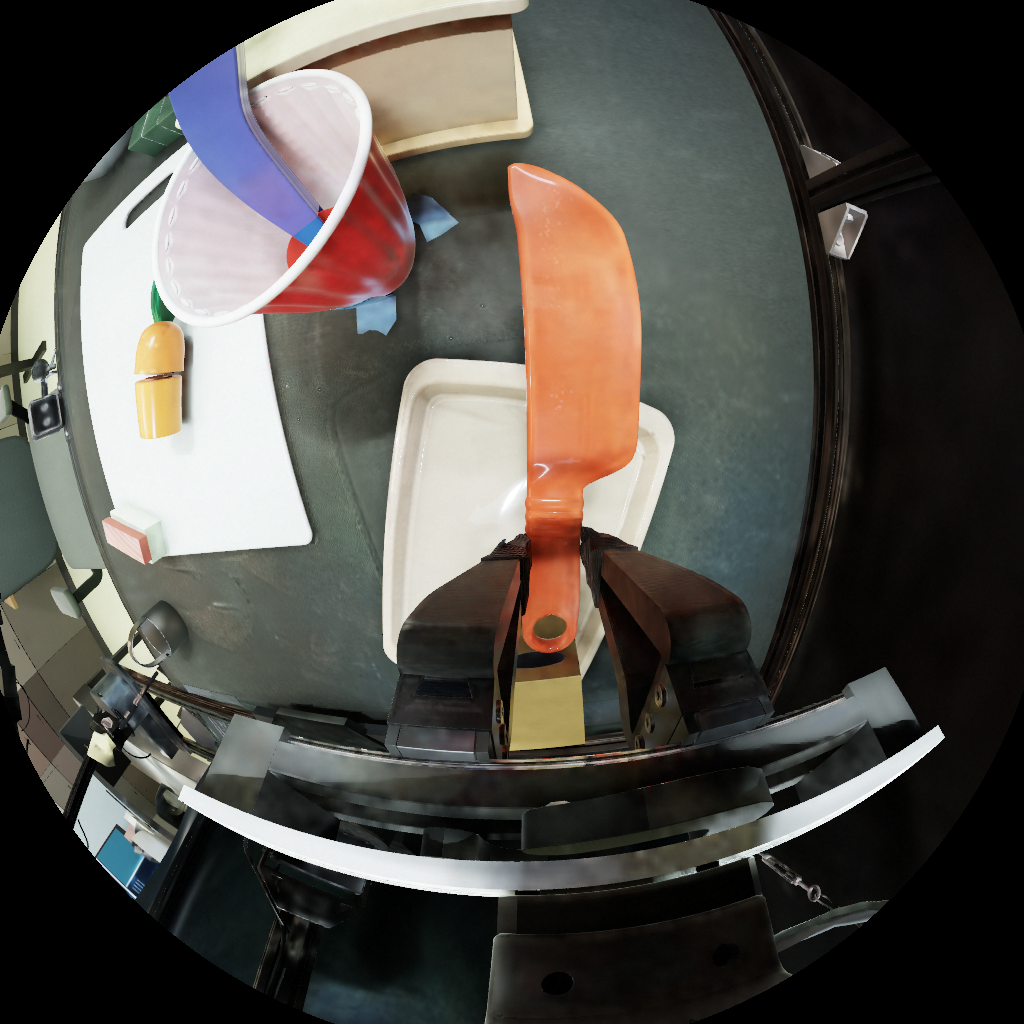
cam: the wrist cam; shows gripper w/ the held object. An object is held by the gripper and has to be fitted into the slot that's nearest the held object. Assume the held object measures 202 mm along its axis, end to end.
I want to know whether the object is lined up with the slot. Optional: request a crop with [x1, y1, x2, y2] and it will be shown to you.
[410, 520, 670, 780]
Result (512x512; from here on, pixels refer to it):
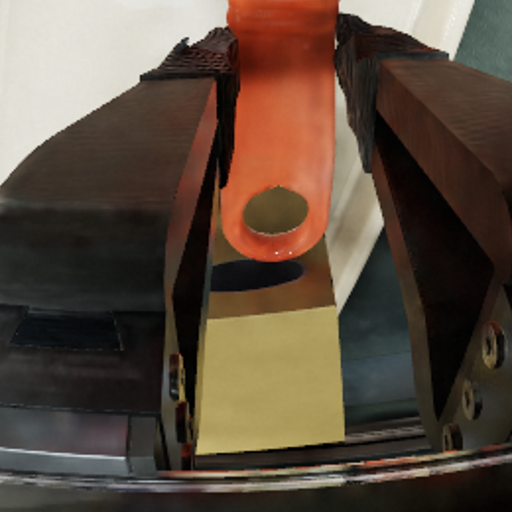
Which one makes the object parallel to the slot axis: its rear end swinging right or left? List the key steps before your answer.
Leading end at (270, 254)
50 mm back along its center line: (286, 84)
If it were straight, that would be at (244, 80)
The difference has a component of 39.9 px right
At about 4.81 px/mm, that's 39.9 / 4.81 = 8.3 mm
Its rear end leans asin(8.3 / 50) = 10° that way, so its leading end points left
=> Left
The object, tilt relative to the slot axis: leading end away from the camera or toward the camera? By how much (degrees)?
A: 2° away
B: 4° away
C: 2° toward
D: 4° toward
B
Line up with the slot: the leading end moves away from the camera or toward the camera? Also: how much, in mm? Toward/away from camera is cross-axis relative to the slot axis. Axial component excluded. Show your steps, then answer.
Leading end at (270, 254), slot at (244, 274)
Gap along the axis ≈ 0.8 mm
Pushed straight in, it lands at (271, 257)
Its miss has a component of 13.0 px away from the camera
Scale that way ≈ 2.78 px/mm
Offset = 13.0 / 2.78 = 4.7 mm
=> Toward, 4.7 mm
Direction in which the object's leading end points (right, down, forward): [-0.01, 0.91, 0.42]
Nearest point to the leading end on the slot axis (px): (244, 272)
